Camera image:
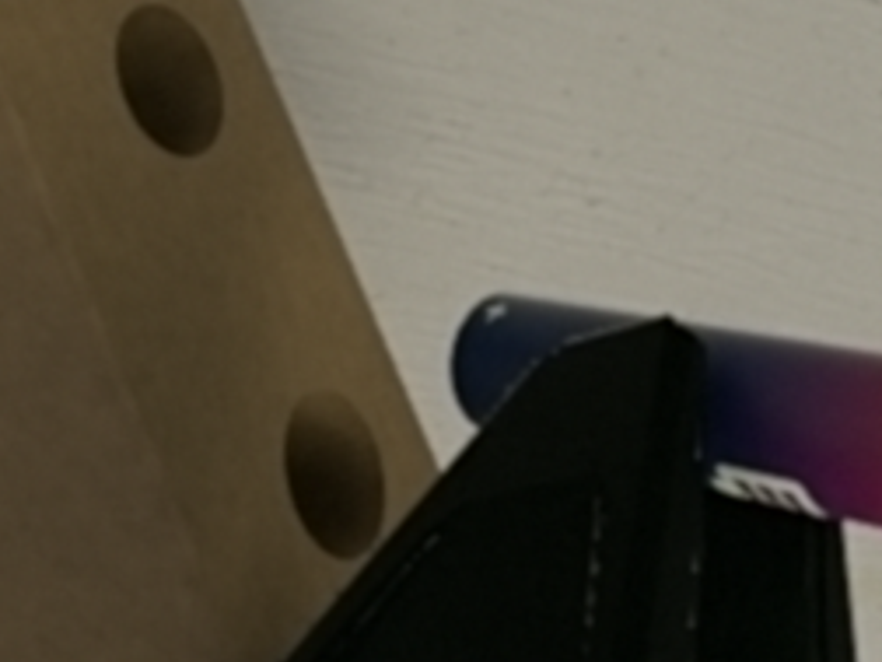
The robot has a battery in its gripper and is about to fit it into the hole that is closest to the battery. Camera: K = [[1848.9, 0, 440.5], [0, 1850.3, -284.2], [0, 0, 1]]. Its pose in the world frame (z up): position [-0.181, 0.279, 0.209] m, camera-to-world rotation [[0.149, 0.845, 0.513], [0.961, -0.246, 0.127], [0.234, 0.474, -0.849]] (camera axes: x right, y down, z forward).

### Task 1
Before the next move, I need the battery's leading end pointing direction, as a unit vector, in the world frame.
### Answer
[0.40, -0.55, -0.73]
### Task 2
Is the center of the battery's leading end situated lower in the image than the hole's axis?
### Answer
no
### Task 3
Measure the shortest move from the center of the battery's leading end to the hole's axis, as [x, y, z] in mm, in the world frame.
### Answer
[7.0, 3.5, 0.7]
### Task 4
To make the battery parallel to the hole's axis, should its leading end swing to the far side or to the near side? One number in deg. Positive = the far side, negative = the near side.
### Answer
-20
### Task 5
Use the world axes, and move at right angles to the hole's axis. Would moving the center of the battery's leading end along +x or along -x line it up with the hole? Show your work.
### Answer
Move toward the bottom of the picture ≈ 5.0 mm, along [0.63, 0.00, 0.78]
Move to the far side ≈ 6.1 mm, along [0.64, 0.57, -0.52]
x: 5.0 × 0.63 + 6.1 × 0.64 = 7.1 mm
Answer: +x
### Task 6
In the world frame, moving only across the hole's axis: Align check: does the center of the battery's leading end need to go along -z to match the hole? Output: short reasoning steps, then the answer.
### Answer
Move toward the bottom of the picture ≈ 5.0 mm, along [0.63, 0.00, 0.78]
Move to the far side ≈ 6.1 mm, along [0.64, 0.57, -0.52]
z: 5.0 × 0.78 + 6.1 × -0.52 = 0.7 mm
Answer: no
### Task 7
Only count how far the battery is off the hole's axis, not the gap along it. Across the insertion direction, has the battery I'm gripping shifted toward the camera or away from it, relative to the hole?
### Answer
It has shifted toward the camera.
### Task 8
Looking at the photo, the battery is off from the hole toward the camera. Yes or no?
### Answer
Yes
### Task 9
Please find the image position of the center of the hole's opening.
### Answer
[336, 472]
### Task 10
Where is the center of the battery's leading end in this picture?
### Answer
[484, 358]
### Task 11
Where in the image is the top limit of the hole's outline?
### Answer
[315, 388]
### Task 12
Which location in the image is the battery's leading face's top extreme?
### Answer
[479, 293]
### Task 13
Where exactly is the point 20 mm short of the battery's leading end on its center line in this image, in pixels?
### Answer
[675, 396]
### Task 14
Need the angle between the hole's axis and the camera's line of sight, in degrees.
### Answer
54 degrees
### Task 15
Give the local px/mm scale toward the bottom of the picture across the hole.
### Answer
12.7
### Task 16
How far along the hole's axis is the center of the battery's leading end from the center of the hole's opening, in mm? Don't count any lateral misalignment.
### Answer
20.8 mm
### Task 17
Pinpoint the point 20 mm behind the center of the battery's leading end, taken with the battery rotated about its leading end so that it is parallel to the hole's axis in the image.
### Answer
[708, 287]
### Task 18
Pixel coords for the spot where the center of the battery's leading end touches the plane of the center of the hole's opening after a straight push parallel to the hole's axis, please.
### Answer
[278, 424]
